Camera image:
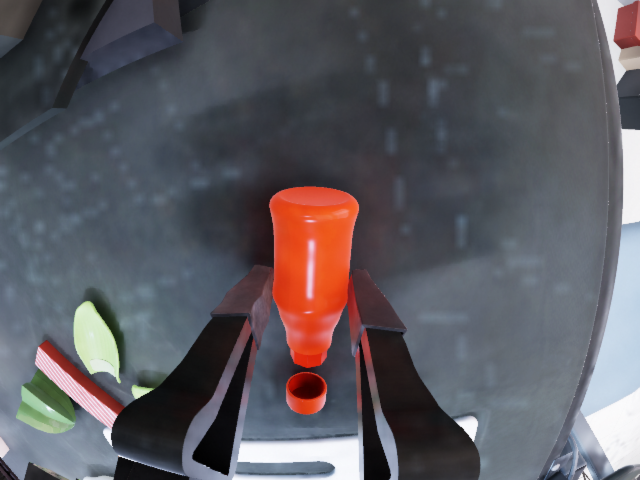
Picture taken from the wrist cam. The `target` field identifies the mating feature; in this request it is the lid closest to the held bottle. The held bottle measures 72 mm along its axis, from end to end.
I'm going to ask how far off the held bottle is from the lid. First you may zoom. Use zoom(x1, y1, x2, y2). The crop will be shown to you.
zoom(200, 220, 460, 480)
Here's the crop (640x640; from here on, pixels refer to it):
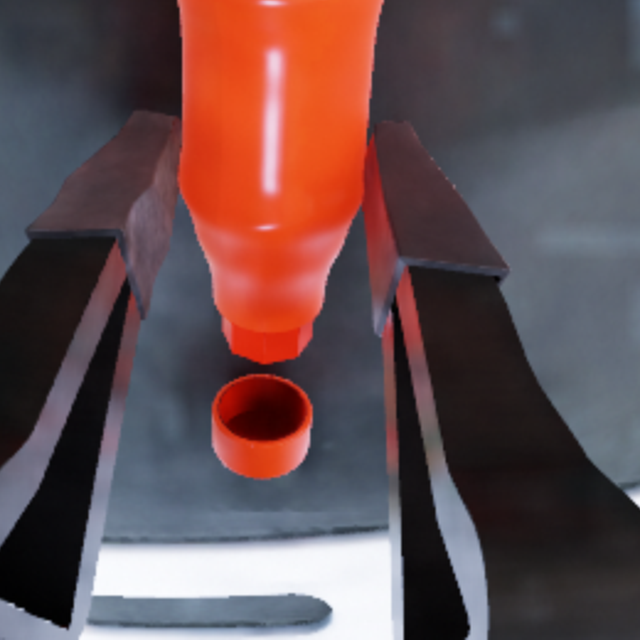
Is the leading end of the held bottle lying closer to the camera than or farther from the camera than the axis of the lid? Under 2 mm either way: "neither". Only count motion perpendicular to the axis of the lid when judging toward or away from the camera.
closer
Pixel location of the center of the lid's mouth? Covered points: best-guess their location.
(262, 408)
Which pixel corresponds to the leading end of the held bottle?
(267, 333)
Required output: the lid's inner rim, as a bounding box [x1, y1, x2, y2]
[219, 378, 304, 439]
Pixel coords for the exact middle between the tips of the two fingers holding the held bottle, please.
(273, 135)
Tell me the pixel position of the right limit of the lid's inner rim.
(305, 409)
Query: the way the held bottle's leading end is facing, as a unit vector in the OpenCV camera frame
[-0.05, 0.92, 0.39]
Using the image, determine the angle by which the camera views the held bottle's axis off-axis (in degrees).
46.6°
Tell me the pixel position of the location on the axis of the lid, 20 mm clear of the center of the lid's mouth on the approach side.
(265, 339)
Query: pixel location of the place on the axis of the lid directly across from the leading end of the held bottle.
(266, 315)
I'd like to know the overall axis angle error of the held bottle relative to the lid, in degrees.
0.5°
